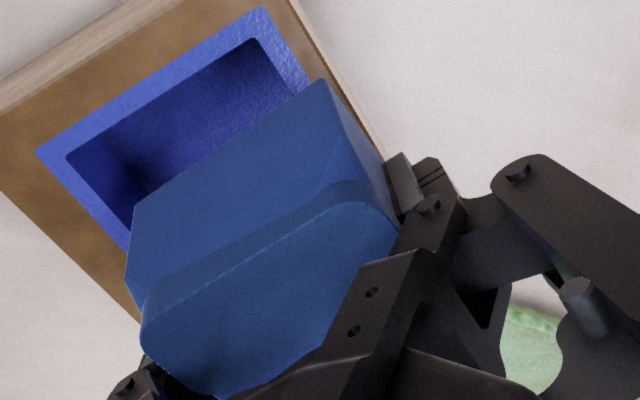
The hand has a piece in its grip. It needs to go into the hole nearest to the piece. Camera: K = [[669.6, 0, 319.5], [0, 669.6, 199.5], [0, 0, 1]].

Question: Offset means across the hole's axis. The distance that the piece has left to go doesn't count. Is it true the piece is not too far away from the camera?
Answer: No
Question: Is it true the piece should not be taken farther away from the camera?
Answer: Yes
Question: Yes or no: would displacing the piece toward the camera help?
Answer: Yes
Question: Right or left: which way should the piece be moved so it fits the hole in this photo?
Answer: left
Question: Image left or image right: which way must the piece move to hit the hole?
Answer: Image left
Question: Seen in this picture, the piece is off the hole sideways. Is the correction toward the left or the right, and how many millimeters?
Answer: Toward the left, 18.9 mm
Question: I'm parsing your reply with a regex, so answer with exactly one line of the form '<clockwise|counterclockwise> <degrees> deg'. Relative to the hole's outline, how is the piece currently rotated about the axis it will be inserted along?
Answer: counterclockwise 4 deg
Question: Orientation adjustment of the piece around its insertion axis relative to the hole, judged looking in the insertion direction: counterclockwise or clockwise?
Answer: clockwise
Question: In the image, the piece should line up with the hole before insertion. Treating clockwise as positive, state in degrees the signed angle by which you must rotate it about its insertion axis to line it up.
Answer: +4°
